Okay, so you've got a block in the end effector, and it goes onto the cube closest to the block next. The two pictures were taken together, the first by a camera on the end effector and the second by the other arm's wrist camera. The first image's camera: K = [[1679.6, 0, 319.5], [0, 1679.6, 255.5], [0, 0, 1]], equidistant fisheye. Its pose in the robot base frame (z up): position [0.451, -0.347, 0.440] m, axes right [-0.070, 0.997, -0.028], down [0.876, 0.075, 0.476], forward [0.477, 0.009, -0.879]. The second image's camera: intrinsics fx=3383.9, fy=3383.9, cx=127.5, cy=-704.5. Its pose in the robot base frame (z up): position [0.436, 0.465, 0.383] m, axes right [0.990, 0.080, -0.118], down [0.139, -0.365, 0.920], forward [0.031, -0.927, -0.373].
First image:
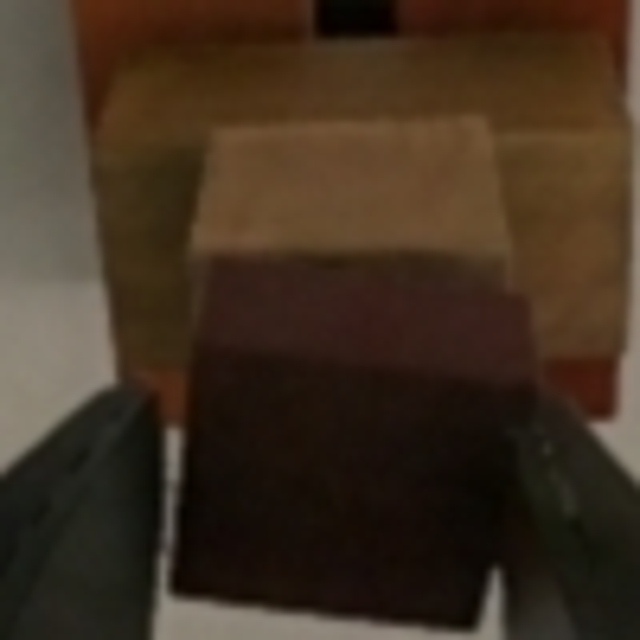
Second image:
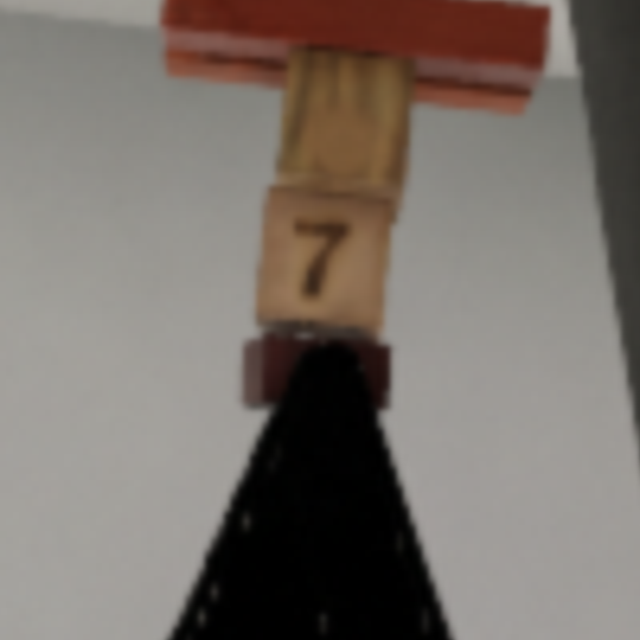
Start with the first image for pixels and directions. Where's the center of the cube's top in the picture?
(355, 387)

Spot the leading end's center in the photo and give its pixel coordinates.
(348, 401)

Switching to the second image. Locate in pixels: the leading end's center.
(316, 341)

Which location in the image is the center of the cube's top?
(317, 330)

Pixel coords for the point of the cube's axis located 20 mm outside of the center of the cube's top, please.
(309, 421)

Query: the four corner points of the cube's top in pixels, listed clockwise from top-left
(253, 316), (383, 332), (379, 344), (254, 329)

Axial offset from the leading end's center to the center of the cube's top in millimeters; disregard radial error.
2.4 mm

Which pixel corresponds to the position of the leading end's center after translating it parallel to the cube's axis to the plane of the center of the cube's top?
(317, 331)

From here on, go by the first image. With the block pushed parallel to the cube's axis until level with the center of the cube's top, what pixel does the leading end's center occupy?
(349, 387)

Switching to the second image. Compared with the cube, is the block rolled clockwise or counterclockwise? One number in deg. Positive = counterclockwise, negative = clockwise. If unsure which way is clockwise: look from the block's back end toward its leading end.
-10.8

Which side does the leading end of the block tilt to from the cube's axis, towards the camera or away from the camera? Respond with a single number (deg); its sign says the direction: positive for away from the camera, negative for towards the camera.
-0.9

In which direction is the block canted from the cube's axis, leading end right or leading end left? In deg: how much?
left, 2.8°

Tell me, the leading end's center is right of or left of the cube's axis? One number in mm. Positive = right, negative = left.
0.0

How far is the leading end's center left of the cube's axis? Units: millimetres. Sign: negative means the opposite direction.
0.0
